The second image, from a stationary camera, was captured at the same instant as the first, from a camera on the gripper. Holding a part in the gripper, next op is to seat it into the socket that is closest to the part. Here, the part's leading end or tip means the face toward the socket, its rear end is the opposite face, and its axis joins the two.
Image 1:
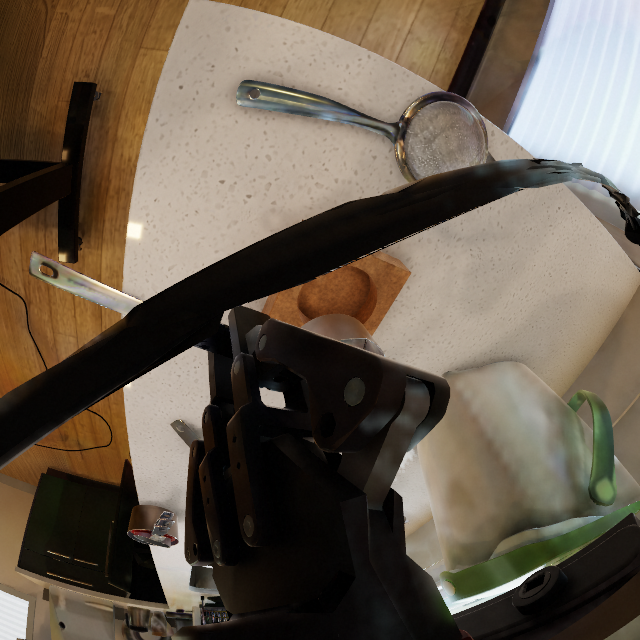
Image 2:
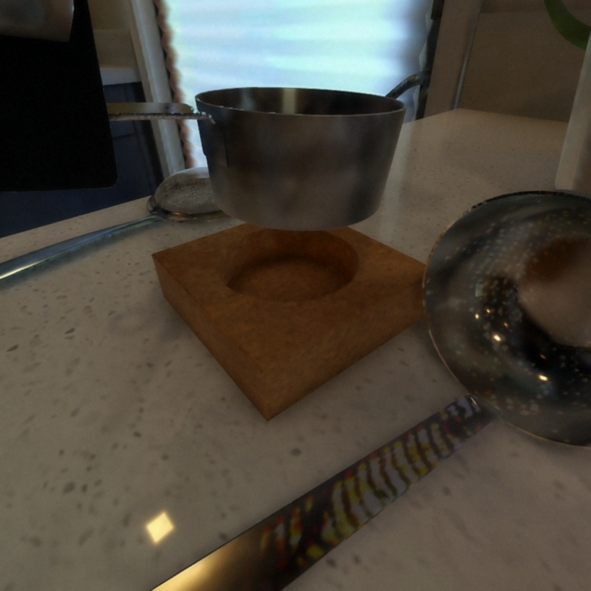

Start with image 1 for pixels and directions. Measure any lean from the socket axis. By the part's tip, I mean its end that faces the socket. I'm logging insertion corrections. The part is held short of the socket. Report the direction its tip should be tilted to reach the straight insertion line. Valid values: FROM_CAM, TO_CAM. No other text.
FROM_CAM
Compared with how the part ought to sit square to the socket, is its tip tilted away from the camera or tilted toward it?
Toward it
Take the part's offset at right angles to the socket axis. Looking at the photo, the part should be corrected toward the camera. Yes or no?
Yes
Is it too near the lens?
No
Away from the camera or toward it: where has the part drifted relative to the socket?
Away from it
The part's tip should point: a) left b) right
b
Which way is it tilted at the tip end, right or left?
left
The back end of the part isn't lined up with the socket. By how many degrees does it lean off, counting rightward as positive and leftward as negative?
+3°
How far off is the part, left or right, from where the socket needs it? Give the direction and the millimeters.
15.8 mm left
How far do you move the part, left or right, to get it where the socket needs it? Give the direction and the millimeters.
15.8 mm right
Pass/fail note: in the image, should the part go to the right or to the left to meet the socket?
To the right
